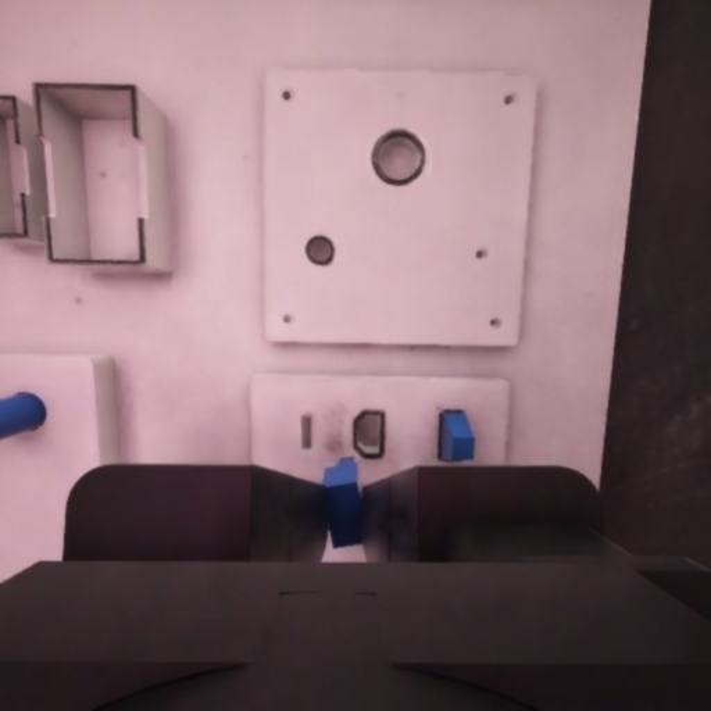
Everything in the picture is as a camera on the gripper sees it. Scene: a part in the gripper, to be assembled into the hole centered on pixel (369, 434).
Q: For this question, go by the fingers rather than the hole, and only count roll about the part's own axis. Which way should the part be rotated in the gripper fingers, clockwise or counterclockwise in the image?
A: Clockwise

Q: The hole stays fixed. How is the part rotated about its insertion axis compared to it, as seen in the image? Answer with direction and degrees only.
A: counterclockwise 10.5 degrees

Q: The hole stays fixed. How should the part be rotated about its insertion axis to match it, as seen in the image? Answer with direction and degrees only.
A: clockwise 10.5 degrees

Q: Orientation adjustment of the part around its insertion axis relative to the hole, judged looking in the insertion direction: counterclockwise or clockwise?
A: clockwise

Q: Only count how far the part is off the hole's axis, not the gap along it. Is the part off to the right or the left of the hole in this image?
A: The left

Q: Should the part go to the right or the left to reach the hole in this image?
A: The right

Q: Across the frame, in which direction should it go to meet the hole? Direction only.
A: right

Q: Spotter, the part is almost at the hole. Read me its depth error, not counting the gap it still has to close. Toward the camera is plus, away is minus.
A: -10 mm

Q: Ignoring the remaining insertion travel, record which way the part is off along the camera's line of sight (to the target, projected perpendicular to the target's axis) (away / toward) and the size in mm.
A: Away, 10 mm
